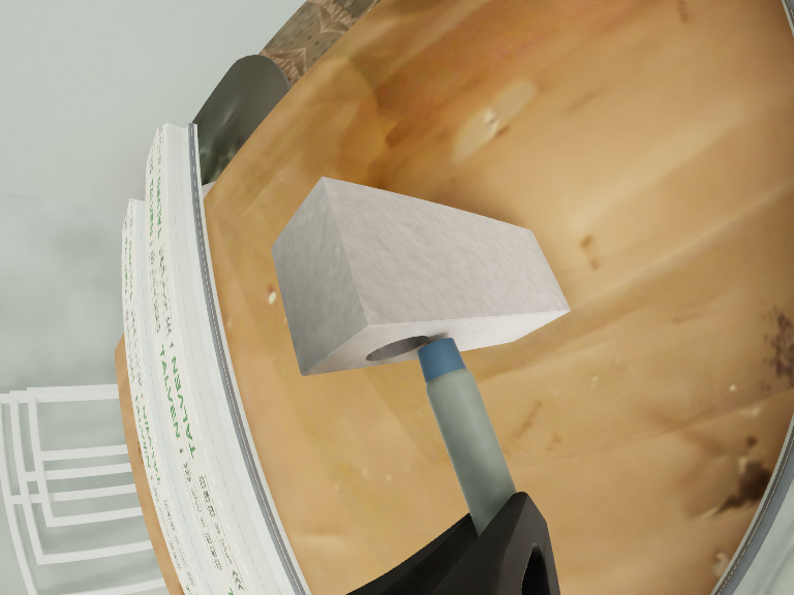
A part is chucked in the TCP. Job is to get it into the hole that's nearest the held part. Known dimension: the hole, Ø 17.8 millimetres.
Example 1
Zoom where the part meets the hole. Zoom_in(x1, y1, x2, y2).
zoom_in(290, 260, 540, 510)
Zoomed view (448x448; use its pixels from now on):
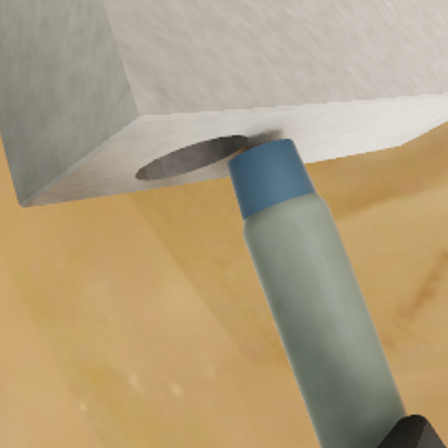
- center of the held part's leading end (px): (259, 153)
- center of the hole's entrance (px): (192, 158)
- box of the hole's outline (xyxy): [135, 135, 248, 180]
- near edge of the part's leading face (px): (258, 145)
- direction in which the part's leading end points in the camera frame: [-0.32, -0.88, 0.36]
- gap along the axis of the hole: 2.4 mm
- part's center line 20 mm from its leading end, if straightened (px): (305, 277)
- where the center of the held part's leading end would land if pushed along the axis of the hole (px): (254, 139)
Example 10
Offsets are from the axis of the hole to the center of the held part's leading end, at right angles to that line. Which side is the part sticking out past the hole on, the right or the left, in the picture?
right
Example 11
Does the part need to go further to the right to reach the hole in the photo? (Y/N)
N
